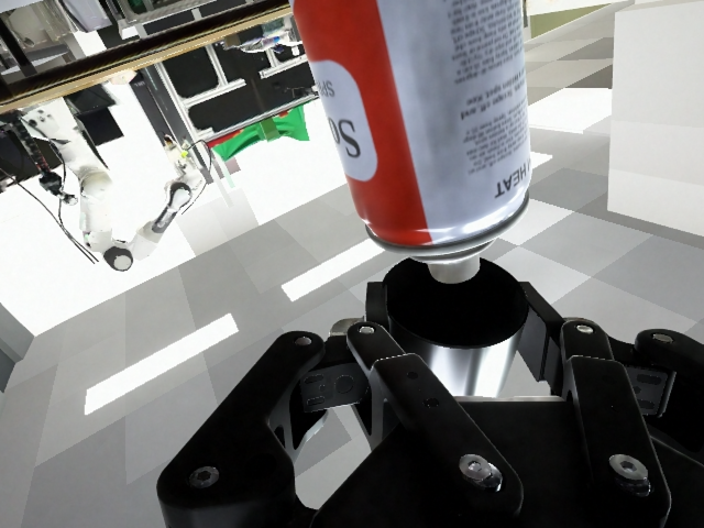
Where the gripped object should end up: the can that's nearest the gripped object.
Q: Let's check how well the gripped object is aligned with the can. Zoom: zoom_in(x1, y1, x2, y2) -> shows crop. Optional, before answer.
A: zoom_in(360, 180, 590, 410)
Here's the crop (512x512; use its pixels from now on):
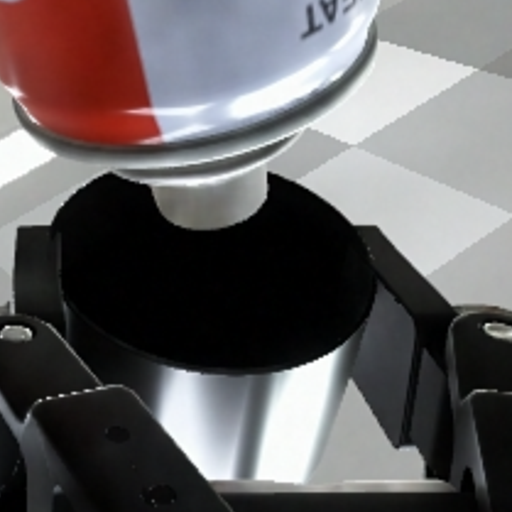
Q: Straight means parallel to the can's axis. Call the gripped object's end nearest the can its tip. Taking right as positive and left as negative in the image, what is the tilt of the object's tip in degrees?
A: 14.9°
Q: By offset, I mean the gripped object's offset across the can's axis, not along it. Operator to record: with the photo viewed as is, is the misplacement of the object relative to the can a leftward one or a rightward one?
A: Leftward
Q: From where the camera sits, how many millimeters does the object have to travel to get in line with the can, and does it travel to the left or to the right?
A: 2.5 mm, to the right
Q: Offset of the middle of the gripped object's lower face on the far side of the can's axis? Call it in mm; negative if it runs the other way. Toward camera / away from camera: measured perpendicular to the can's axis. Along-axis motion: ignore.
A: 2.2
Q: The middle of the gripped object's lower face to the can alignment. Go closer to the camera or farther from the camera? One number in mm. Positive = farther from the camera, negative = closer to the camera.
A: -2.2
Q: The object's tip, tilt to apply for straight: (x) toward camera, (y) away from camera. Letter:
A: y
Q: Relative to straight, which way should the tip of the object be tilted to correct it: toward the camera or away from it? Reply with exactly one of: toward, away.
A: away
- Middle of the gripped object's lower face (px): (206, 250)
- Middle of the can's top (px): (212, 199)
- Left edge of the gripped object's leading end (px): (45, 247)
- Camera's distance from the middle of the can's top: 14.7 cm
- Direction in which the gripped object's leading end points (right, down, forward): [-0.03, -0.80, -0.60]
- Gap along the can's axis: 11.4 mm
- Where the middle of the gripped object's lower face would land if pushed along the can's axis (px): (194, 194)
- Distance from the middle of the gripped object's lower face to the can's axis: 3.4 mm
